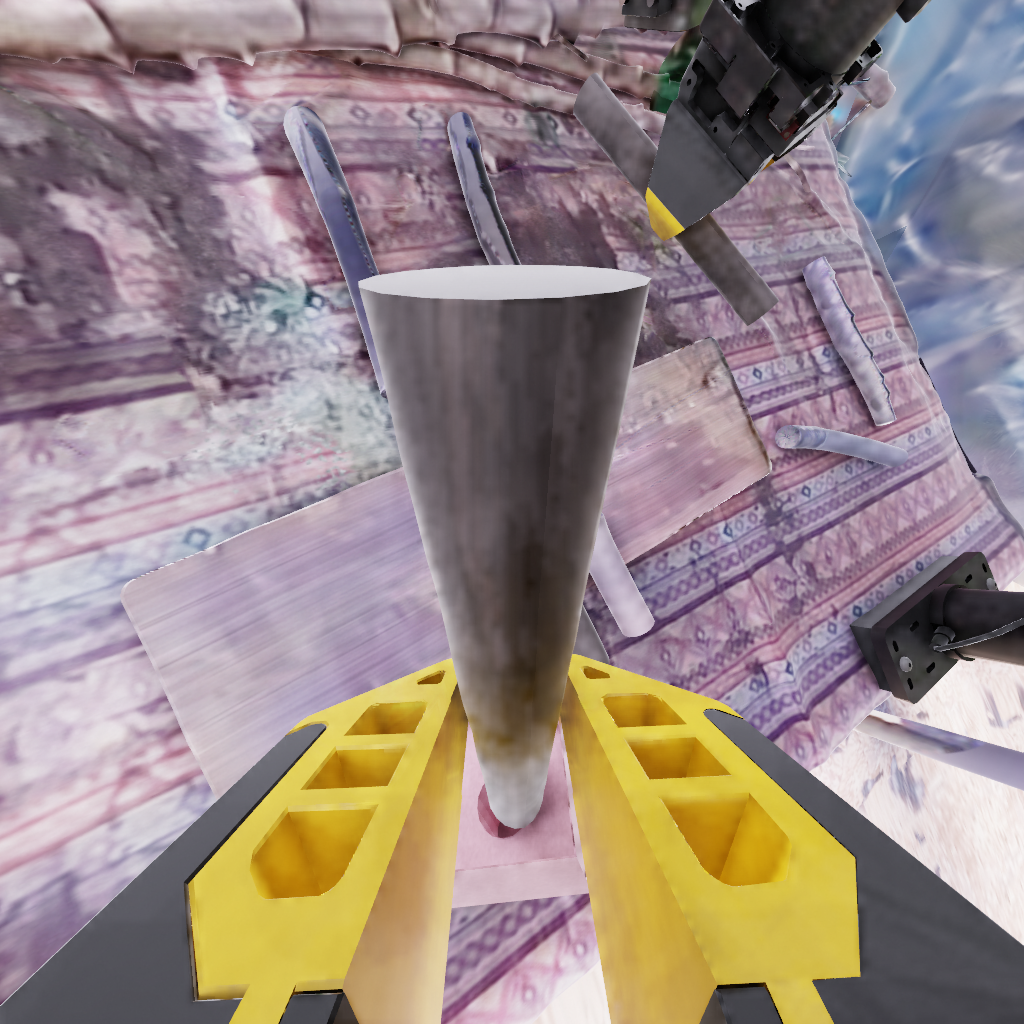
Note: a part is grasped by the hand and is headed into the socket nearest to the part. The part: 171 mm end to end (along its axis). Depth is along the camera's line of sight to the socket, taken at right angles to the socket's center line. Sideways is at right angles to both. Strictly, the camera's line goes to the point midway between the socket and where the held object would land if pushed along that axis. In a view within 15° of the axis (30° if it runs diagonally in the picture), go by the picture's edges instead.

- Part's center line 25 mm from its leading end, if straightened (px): x=498, y=758
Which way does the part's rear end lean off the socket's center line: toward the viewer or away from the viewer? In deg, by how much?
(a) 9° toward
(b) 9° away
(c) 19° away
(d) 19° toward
d
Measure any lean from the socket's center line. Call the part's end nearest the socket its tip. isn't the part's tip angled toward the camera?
no
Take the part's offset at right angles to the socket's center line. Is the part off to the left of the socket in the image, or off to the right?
It's off to the right.
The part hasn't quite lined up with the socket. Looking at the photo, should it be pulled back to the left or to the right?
It should be pulled back to the left.
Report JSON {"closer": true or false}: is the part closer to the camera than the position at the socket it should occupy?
{"closer": true}
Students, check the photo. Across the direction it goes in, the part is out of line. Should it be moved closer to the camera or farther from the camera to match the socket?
Farther
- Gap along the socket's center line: 5.8 mm
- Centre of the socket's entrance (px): x=504, y=800
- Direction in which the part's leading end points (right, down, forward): [0.01, 0.77, 0.64]
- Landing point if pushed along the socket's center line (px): x=519, y=798
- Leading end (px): x=515, y=791
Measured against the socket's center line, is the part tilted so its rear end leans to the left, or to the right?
Right
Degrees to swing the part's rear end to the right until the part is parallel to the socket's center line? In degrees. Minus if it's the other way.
-5
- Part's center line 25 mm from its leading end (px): x=515, y=775
